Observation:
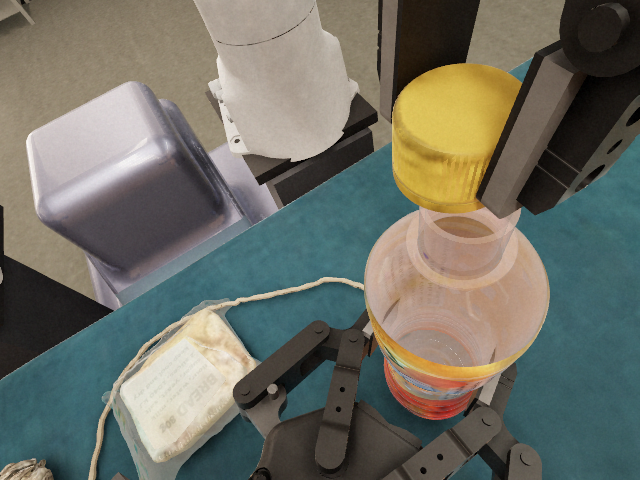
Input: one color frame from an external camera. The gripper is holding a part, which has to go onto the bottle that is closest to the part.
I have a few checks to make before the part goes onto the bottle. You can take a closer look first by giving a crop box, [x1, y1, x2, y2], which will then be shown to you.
[350, 60, 570, 280]
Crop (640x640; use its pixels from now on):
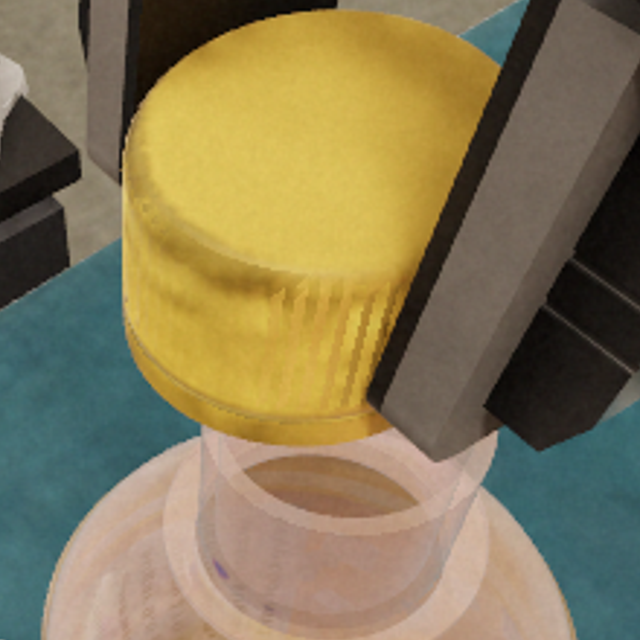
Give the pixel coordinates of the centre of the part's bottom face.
[294, 306]
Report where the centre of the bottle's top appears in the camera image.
[345, 415]
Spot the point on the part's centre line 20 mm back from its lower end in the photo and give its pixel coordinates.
[323, 132]
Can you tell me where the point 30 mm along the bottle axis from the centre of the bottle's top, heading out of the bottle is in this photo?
[409, 154]
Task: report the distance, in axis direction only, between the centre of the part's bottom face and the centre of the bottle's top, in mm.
5.8 mm
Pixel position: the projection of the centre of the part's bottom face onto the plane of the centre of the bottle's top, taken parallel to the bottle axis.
[287, 346]
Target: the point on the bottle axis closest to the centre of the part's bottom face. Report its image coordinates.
[354, 376]
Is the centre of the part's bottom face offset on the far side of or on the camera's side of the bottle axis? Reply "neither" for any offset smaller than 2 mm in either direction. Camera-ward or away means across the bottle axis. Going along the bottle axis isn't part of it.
far side
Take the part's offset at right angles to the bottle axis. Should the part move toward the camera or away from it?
toward
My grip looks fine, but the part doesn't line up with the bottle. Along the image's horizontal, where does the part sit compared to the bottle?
To the left of it.
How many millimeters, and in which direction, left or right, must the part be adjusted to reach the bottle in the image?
6.2 mm, right
